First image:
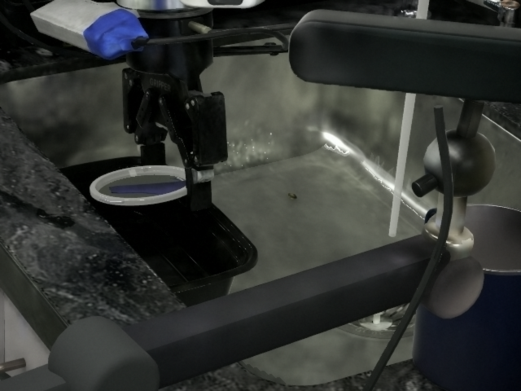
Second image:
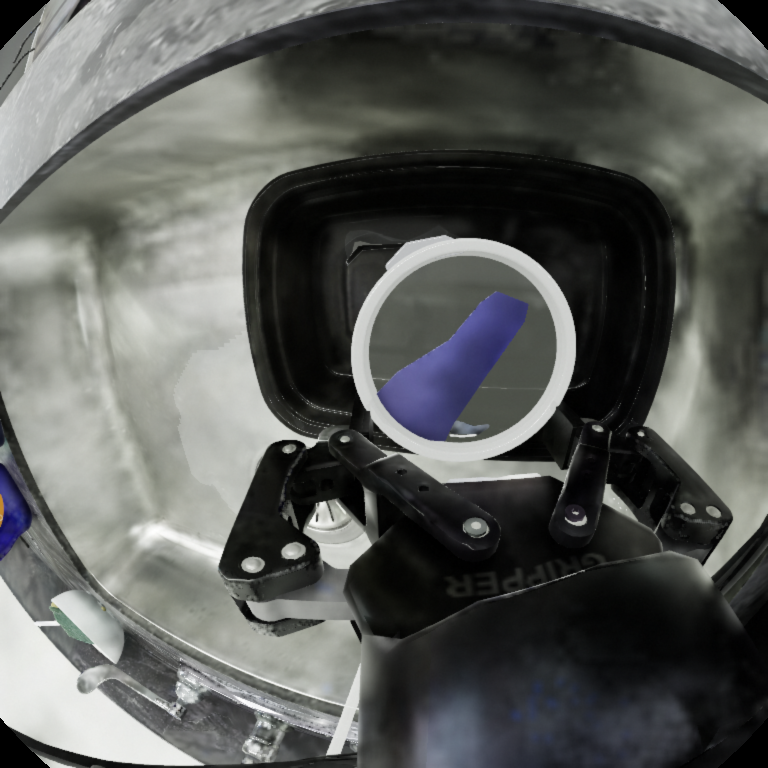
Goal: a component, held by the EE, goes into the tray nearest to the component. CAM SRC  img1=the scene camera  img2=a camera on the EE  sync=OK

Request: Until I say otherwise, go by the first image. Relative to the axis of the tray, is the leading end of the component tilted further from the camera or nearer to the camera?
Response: nearer

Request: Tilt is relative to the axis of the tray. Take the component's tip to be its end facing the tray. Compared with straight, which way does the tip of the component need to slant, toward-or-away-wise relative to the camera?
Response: Away from the camera

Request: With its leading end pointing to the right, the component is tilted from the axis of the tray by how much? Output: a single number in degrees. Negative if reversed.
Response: 7.1

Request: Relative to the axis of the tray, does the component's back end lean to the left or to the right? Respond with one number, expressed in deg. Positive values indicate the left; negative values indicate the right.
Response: 7.1

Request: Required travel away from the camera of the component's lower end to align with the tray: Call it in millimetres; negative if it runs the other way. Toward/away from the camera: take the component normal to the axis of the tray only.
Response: -11
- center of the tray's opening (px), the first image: (134, 219)
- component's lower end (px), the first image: (146, 189)
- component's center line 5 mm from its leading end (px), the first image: (146, 184)
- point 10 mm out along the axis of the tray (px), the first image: (134, 209)
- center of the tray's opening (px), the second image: (454, 315)
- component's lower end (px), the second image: (463, 358)
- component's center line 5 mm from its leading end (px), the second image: (465, 362)
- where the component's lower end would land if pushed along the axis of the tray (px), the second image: (464, 344)
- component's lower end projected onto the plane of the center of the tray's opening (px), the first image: (145, 213)

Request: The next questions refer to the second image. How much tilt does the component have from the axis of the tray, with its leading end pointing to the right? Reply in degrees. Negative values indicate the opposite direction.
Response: -12.2

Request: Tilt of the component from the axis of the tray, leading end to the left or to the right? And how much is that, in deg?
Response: 12.2° left
